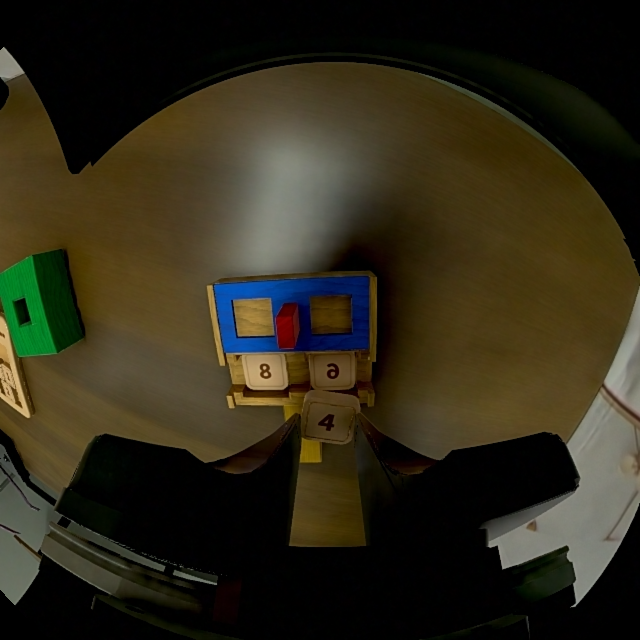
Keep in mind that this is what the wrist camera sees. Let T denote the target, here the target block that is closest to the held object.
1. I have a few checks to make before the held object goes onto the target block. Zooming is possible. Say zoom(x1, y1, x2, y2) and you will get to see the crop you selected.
zoom(260, 330, 390, 460)
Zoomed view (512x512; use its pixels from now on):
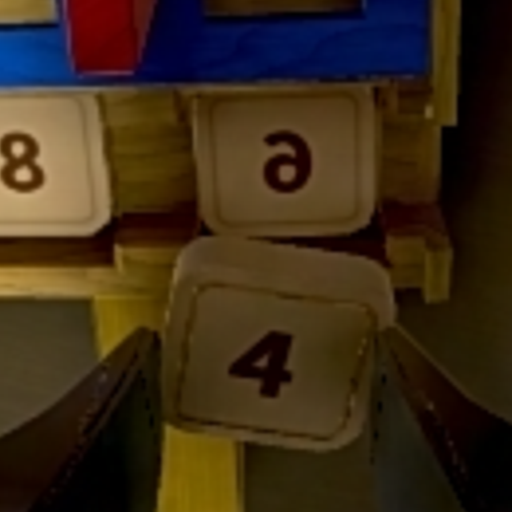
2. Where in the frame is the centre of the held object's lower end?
(271, 330)
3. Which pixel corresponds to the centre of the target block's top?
(285, 161)
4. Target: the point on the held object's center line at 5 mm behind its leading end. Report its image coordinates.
(271, 353)
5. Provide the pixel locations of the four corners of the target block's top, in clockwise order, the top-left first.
(188, 81), (377, 73), (377, 235), (200, 242)
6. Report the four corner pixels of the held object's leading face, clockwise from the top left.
(183, 225), (399, 259), (350, 422), (151, 393)
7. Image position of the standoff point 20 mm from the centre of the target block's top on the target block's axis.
(288, 229)
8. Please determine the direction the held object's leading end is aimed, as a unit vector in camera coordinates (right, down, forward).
[0.02, -0.30, 0.95]
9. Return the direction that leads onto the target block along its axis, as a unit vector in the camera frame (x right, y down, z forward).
[0.02, -0.31, 0.95]
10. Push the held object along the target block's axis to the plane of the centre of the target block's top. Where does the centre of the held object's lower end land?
(270, 208)
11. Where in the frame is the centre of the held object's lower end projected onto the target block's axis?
(290, 278)
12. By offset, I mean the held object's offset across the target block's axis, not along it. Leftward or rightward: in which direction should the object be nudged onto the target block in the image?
Rightward
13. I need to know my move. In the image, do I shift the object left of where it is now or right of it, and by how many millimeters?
Right of it, 2.6 mm
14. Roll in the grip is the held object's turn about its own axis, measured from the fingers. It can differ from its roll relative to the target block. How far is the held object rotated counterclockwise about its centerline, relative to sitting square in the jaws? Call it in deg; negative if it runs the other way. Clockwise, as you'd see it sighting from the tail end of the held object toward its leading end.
-12
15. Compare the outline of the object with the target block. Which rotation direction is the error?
Clockwise
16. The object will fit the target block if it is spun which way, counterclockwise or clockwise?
counterclockwise
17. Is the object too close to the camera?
No.
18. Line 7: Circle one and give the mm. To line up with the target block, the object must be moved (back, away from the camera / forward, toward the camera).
Forward, toward the camera, 8.4 mm
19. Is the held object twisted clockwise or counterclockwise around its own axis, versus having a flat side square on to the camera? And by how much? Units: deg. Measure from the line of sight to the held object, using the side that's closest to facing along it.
clockwise, 11°
